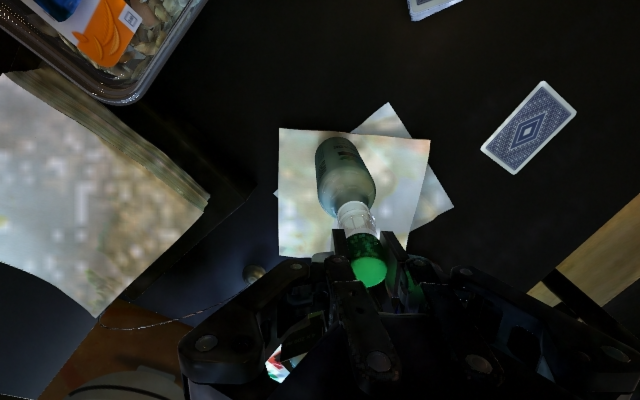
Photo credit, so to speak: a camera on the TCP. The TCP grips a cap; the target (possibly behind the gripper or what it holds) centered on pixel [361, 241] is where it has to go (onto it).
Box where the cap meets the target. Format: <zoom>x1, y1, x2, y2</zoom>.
<zoom>310, 170, 410, 270</zoom>
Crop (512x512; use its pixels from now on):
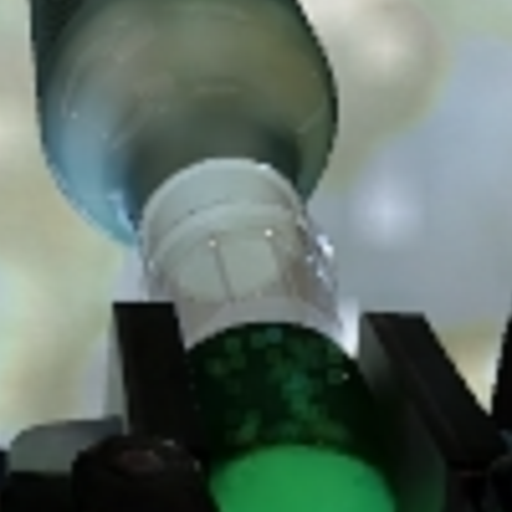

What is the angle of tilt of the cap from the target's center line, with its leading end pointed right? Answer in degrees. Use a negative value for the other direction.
1

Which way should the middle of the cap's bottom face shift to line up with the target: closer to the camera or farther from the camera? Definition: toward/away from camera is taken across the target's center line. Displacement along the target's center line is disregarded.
Closer

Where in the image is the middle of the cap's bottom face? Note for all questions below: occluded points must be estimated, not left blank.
[259, 405]

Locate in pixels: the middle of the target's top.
[264, 366]

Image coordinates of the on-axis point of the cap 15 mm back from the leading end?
[281, 493]

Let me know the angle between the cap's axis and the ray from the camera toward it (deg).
40°

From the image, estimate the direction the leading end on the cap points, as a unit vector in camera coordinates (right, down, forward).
[-0.03, -0.48, 0.88]

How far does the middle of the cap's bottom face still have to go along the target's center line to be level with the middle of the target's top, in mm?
2.1 mm

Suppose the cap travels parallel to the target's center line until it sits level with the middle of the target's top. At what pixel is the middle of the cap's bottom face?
[256, 394]
